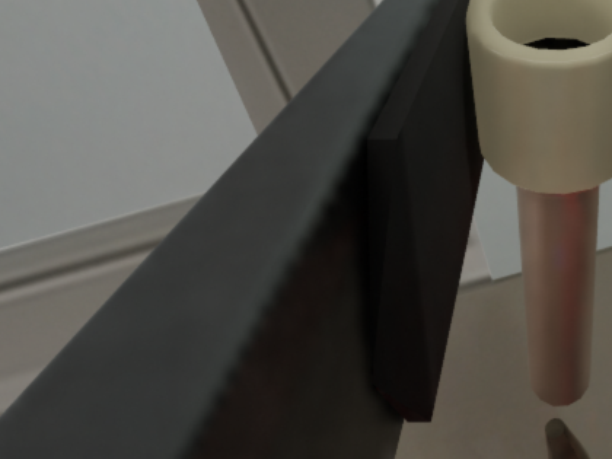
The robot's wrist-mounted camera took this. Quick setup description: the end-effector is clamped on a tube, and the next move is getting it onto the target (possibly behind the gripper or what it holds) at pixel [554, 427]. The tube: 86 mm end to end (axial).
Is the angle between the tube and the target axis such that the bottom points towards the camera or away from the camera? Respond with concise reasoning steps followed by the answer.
Bottom at (559, 374)
50 mm back along its center line: (558, 208)
If it were straight, that would be at (489, 172)
The difference has a component of 47.8 px towards the camera
At about 3.85 px/mm, that's 47.8 / 3.85 = 12.4 mm
Its tail end leans asin(12.4 / 50) = 14° that way, so its bottom points away from the camera
Final answer: Away

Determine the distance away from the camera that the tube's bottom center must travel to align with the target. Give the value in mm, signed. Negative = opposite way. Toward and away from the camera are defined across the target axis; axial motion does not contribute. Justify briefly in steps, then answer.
Bottom at (559, 374), target at (554, 427)
Gap along the axis ≈ 7.8 mm
Pushed straight on, it lands at (568, 399)
Its miss has a component of 19.5 px away from the camera
Scale that way ≈ 4.59 px/mm
Offset = 19.5 / 4.59 = 4.2 mm
Final answer: -4.2

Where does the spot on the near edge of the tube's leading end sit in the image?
(569, 405)

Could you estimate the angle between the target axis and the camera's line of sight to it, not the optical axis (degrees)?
36 degrees

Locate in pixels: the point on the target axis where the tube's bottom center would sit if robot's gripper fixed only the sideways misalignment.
(545, 402)

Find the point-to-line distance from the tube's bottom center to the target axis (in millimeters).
6.1 mm

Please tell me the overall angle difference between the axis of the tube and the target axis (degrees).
17 degrees
